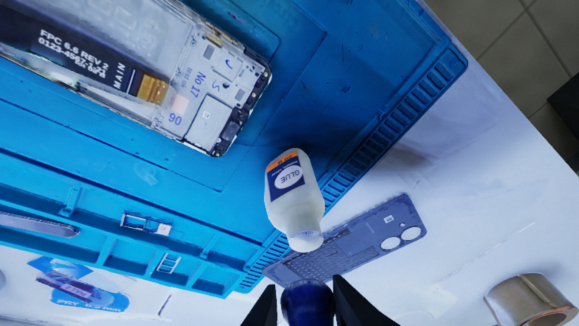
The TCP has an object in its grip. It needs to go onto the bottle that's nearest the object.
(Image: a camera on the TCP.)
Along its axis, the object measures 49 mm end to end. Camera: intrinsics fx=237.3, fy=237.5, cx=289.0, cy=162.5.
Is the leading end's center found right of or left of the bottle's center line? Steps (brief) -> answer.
Leading end at (306, 298), bottle at (306, 242)
Gap along the axis ≈ 25.1 mm
Pushed straight on, it lands at (299, 249)
Its miss has a component of 8.4 px left
Scale that way ≈ 1.96 px/mm
Offset = 8.4 / 1.96 = 4.3 mm
=> left
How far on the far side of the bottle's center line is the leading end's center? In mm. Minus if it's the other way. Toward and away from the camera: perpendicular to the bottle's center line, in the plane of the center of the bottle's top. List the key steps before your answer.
Leading end at (306, 298), bottle at (306, 242)
Gap along the axis ≈ 25.1 mm
Pushed straight on, it lands at (299, 249)
Its miss has a component of 6.1 px farther from the camera
Scale that way ≈ 1.28 px/mm
Offset = 6.1 / 1.28 = 4.8 mm
=> +4.8
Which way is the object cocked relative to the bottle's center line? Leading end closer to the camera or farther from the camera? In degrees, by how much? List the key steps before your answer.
Leading end at (306, 298)
10 mm back along its center line: (310, 319)
If it were straight, that would be at (310, 324)
The difference has a component of 3.8 px closer to the camera
At about 1.23 px/mm, that's 3.8 / 1.23 = 3.1 mm
Its tail end leans asin(3.1 / 10) = 18° that way, so its leading end points farther from the camera
=> 18° farther
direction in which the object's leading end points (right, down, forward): [-0.06, -0.25, 0.97]
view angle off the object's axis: 45°
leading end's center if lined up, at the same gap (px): (315, 290)
